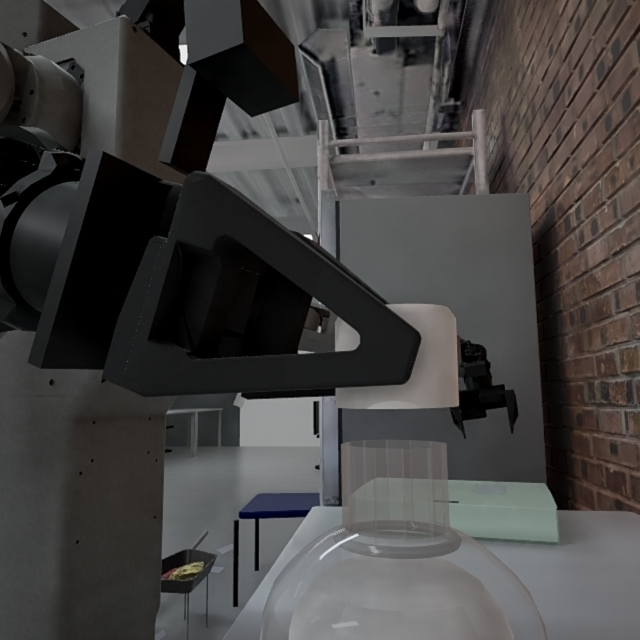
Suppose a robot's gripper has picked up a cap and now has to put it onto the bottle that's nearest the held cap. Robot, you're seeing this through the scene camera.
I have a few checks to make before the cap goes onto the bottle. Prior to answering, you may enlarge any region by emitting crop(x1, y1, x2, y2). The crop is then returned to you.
crop(290, 300, 530, 540)
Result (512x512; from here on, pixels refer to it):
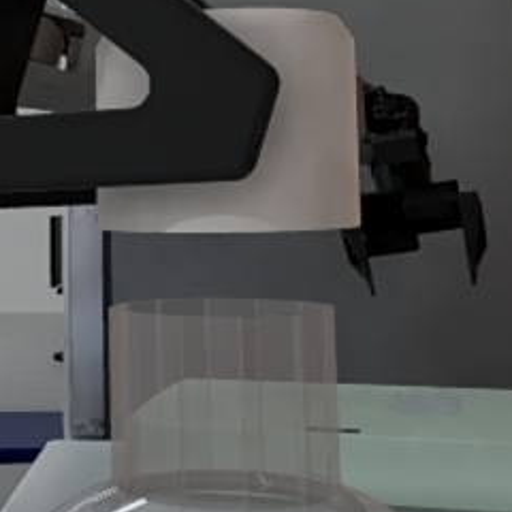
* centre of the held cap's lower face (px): (225, 226)
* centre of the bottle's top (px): (221, 306)
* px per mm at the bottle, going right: 7.0
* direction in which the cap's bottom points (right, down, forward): [0.02, 0.99, -0.12]
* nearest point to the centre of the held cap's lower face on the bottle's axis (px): (218, 226)
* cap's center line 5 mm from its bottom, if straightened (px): (224, 191)
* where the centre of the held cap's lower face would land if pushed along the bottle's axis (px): (228, 308)

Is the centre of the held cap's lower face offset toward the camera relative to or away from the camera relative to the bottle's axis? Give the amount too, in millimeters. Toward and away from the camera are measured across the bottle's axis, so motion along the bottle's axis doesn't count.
Unclear from this view: somewhere between 15.0 mm toward and 0.0 mm. A closer look or another angle would help.

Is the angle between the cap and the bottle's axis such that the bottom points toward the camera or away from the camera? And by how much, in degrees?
away, 1°

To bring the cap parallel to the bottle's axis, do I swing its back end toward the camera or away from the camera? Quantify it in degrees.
away, 1°

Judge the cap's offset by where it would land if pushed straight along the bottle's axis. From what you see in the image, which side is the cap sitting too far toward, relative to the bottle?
The right

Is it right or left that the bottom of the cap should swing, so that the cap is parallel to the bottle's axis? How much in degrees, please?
0°
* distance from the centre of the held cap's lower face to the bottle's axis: 3.4 mm
